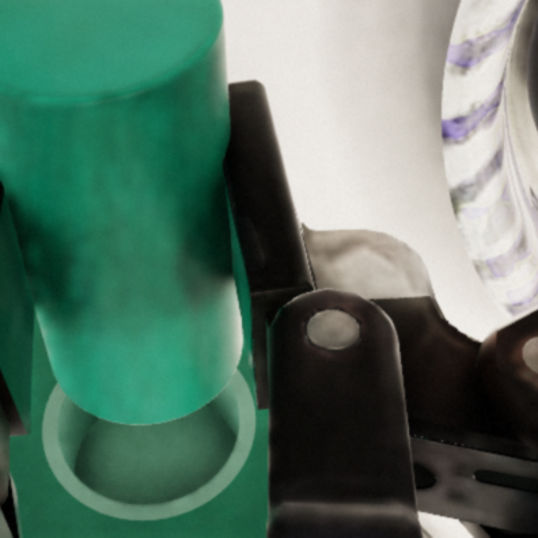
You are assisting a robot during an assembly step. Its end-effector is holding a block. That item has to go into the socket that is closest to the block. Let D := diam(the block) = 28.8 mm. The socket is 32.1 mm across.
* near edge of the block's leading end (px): (163, 424)

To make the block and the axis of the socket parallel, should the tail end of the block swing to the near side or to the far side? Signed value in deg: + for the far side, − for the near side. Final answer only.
-4
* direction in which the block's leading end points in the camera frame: [0.12, 0.67, 0.73]
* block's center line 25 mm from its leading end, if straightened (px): (124, 238)
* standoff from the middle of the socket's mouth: 29.3 mm
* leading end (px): (146, 345)
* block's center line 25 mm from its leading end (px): (126, 229)
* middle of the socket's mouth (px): (147, 420)
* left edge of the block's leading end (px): (51, 364)

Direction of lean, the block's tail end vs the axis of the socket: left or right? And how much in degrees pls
1° right

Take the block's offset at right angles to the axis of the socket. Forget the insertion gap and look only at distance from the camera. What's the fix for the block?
Move it away from the camera.
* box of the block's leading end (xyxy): [51, 274, 242, 426]
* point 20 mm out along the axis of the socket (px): (133, 356)
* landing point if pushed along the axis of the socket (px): (165, 441)

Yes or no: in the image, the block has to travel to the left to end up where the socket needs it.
Yes

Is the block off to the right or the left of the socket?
It's off to the right.
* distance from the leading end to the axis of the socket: 5.3 mm
